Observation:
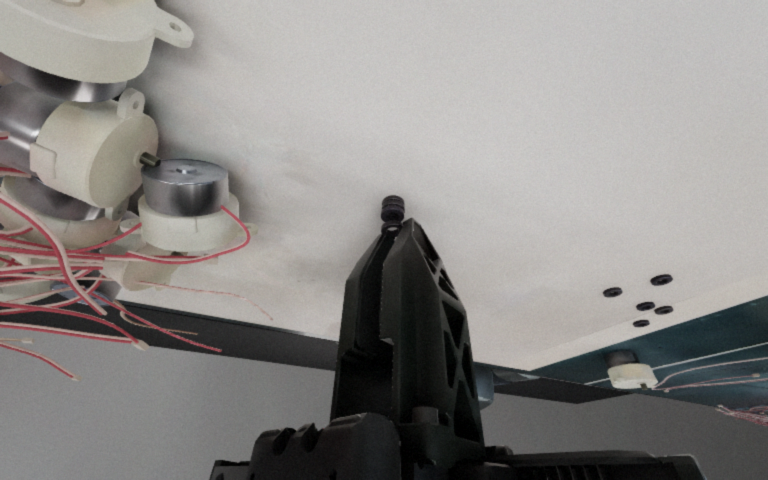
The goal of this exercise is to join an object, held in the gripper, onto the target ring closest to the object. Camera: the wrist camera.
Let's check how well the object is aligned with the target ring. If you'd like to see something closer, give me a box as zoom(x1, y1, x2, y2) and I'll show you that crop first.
zoom(340, 170, 440, 270)
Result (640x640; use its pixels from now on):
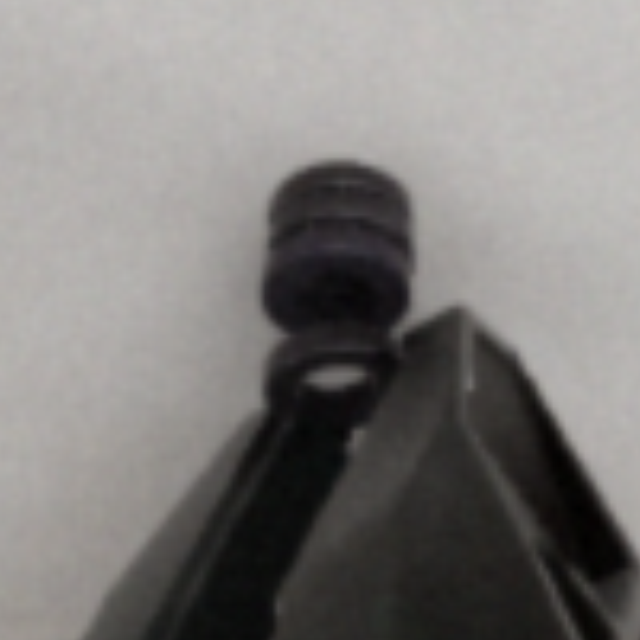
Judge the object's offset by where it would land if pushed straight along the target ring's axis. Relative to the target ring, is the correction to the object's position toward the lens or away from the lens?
Toward the lens
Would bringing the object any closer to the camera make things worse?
No
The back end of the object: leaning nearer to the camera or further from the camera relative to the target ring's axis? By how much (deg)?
Further, 4°
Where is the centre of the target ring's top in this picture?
[335, 300]
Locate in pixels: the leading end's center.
[334, 364]
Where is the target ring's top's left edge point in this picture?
[259, 299]
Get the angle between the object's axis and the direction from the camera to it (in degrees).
54°
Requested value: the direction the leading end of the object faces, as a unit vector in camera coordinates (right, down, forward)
[-0.08, -0.83, 0.55]
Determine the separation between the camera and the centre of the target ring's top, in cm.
12.4 cm
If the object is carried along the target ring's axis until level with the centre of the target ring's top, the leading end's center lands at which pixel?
[334, 347]
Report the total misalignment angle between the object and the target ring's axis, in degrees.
7°
